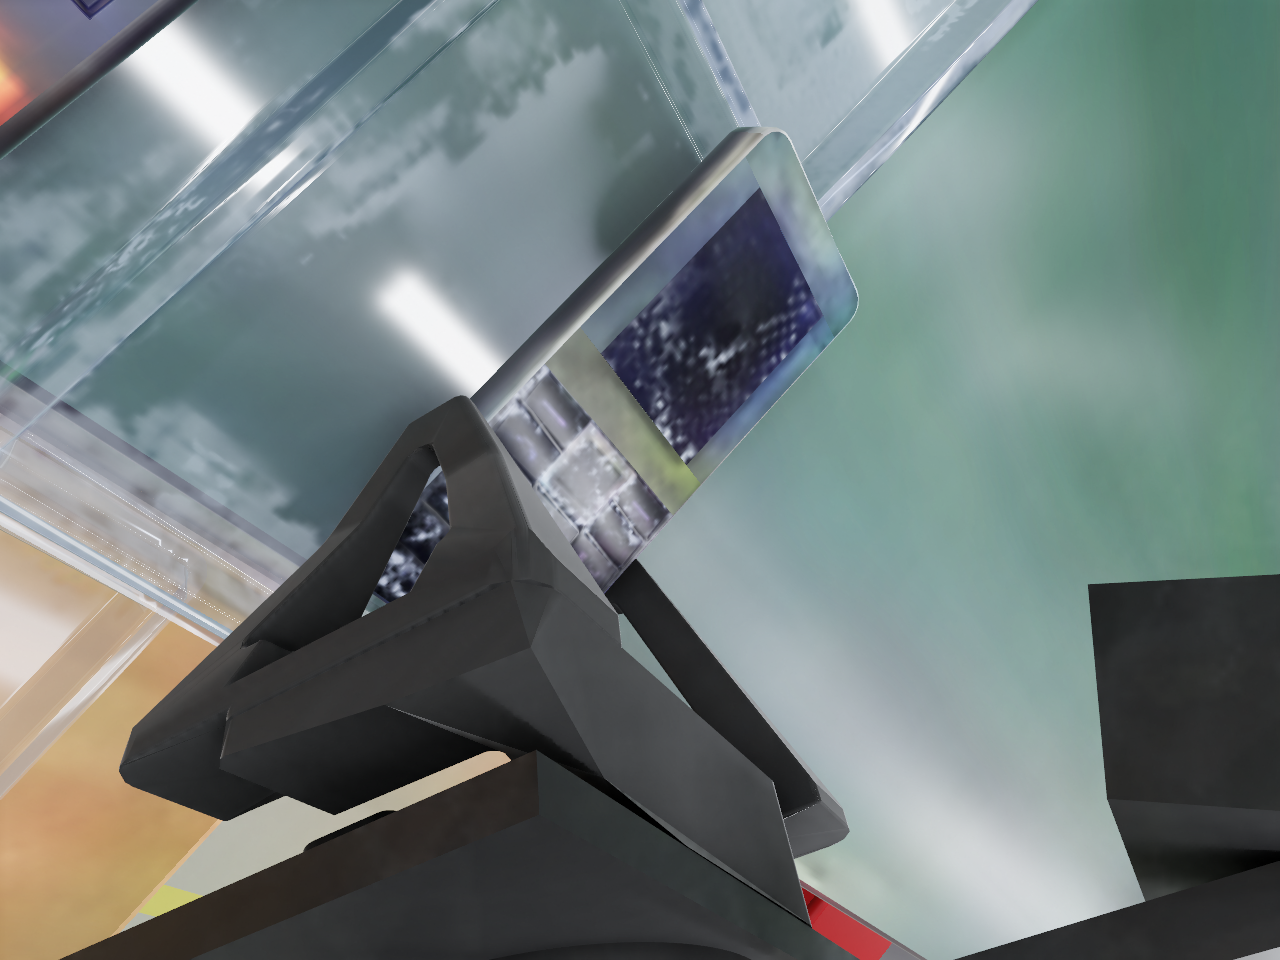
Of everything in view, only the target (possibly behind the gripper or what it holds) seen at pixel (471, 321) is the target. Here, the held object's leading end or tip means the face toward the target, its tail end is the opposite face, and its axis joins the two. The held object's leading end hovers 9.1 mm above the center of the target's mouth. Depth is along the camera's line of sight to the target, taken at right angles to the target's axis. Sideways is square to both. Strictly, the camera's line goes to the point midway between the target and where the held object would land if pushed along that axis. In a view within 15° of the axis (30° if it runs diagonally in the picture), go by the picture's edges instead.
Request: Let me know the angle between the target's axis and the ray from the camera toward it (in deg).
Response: 24°
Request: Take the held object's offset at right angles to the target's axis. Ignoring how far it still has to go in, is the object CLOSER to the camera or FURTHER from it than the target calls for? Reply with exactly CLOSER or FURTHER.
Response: FURTHER
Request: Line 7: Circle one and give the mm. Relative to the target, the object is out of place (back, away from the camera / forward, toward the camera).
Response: Back, away from the camera, 34.5 mm
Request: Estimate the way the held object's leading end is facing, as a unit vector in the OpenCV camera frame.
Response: [-0.56, -0.36, 0.75]
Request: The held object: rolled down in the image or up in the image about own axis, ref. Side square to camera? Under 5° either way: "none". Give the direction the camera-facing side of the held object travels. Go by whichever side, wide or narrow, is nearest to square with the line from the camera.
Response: up
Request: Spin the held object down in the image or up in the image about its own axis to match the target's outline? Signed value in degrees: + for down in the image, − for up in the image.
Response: -1
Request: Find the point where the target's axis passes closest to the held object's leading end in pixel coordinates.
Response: (487,330)
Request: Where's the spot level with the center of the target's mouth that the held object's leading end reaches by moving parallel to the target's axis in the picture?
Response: (589,390)
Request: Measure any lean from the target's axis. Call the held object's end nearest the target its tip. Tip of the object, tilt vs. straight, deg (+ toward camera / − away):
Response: 2°
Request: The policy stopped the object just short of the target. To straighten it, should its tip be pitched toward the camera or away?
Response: Its tip should be pitched away from the camera.
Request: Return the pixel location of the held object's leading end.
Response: (609,401)
